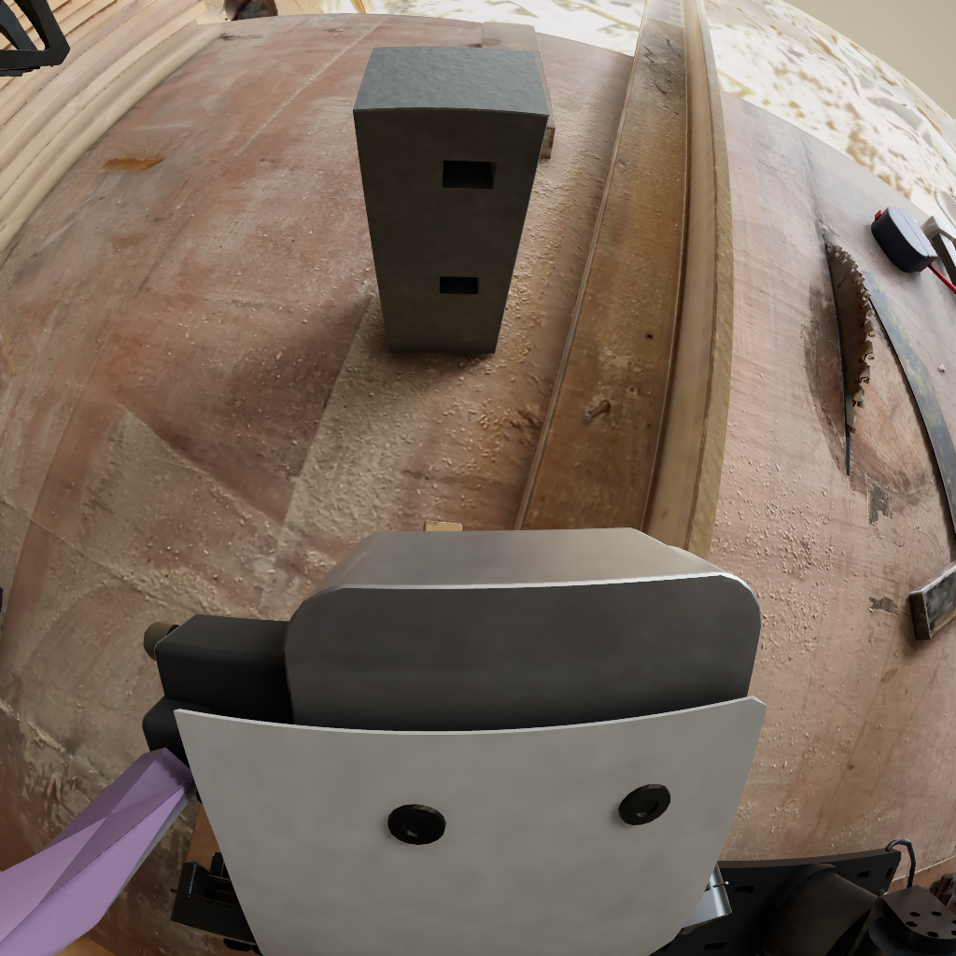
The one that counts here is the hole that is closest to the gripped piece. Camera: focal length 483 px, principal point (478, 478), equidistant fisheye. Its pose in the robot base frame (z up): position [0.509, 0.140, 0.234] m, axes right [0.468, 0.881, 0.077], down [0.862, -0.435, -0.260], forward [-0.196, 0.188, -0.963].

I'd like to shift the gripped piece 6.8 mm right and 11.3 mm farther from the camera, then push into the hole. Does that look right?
No. Roll the gripped piece 5.7° counterclockwise, as seen from its back end. Then make that move, and guide it straight in.
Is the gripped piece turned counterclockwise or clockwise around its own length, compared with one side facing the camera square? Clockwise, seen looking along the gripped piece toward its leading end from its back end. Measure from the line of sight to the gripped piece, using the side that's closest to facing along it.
clockwise
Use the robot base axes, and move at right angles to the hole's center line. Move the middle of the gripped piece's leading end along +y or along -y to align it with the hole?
+y
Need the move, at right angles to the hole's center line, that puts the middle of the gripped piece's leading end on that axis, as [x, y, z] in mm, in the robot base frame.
[3.2, 6.3, -11.1]
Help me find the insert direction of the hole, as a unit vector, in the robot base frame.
[-0.89, 0.45, 0.00]
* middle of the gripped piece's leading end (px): (442, 522)
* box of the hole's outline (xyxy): [439, 276, 480, 294]
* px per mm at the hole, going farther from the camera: 1.4
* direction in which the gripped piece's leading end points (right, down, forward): [-0.02, -0.96, 0.28]
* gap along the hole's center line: 106.3 mm
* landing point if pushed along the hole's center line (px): (443, 269)
